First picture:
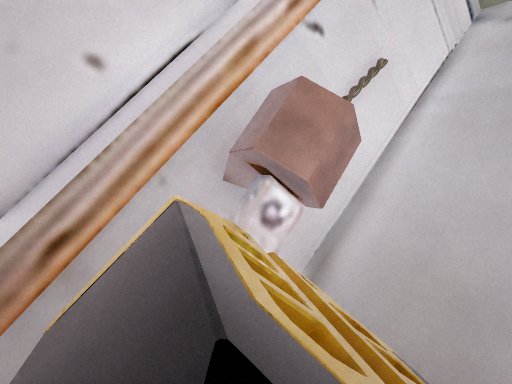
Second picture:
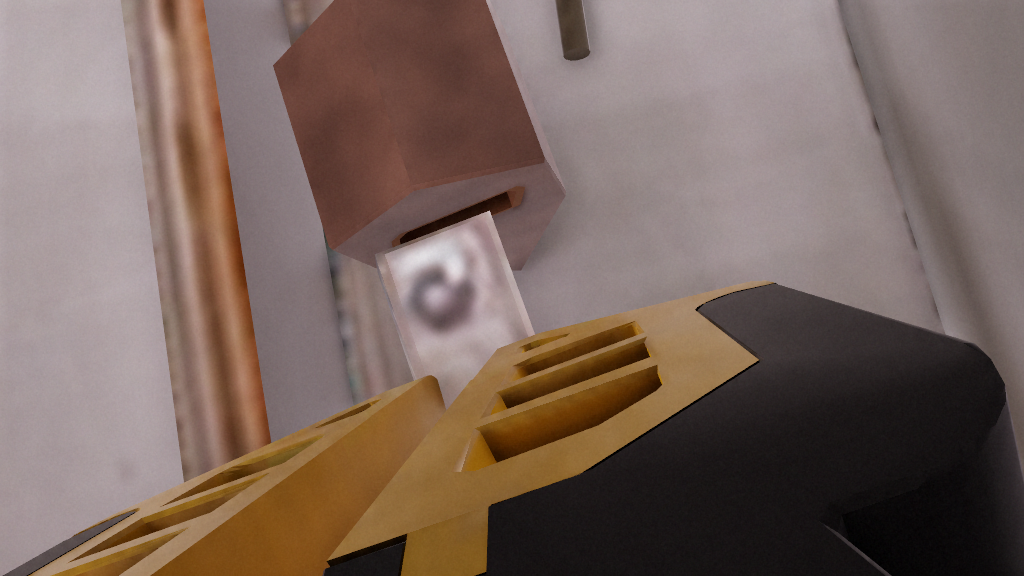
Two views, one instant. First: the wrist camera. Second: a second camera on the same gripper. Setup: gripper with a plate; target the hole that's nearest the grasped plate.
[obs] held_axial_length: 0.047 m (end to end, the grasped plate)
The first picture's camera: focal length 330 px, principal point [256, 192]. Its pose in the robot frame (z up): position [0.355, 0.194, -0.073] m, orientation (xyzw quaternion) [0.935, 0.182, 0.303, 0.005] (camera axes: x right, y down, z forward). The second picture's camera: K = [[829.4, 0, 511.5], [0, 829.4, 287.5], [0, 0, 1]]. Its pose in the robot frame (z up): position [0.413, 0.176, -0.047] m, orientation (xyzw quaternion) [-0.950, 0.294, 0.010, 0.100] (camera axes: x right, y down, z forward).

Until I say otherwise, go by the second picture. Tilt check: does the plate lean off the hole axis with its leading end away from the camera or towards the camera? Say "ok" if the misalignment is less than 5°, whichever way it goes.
ok
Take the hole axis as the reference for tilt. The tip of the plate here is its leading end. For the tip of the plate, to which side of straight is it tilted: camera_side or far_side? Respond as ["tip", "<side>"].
["tip", "camera_side"]
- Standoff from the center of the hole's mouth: 4 mm
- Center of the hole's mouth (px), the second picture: [455, 221]
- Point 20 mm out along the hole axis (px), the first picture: [239, 235]
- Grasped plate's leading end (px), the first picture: [284, 189]
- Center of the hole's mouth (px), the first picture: [274, 180]
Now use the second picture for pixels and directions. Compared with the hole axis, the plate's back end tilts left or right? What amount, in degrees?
Right, 1°
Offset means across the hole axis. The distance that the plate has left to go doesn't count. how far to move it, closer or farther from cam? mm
farther, 11 mm
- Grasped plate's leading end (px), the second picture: [428, 235]
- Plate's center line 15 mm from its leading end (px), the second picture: [469, 352]
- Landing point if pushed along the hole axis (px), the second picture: [418, 206]
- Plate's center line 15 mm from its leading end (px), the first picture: [255, 235]
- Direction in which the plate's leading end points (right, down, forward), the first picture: [0.54, -0.82, 0.21]
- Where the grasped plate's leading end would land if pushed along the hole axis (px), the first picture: [291, 177]
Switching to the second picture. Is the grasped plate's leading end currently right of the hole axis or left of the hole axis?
Left
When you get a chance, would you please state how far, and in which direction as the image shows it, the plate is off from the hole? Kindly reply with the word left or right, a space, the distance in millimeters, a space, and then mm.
left 4 mm
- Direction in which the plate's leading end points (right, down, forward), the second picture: [-0.34, -0.93, 0.16]
